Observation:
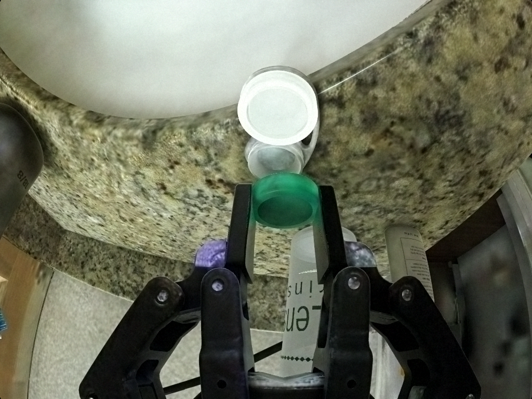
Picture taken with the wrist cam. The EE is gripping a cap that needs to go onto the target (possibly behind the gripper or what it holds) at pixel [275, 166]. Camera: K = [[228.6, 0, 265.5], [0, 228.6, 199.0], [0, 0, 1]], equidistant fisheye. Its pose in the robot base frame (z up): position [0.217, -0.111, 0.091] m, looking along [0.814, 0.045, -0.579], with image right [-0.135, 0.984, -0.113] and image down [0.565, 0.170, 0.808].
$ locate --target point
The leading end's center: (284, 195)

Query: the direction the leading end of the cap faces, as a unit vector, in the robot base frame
[0.02, -0.08, -1.00]
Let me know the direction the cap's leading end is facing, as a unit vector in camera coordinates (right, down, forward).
[0.03, -0.80, 0.59]
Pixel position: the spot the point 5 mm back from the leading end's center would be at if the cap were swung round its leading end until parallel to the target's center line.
(284, 204)
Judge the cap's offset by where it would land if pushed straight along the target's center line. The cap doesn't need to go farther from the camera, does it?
No, it doesn't.
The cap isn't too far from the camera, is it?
Yes, it is.
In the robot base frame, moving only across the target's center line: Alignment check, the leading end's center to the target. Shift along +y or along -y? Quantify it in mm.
6.0 mm -y
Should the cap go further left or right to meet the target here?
left
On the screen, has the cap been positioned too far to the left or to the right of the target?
It has been positioned too far to the right.
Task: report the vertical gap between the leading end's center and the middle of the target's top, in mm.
14.4
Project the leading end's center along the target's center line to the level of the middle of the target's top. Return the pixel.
(286, 171)
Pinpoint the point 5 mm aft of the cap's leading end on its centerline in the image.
(285, 204)
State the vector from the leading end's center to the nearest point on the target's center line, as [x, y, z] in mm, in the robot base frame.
[-2.1, -6.0, 0.0]
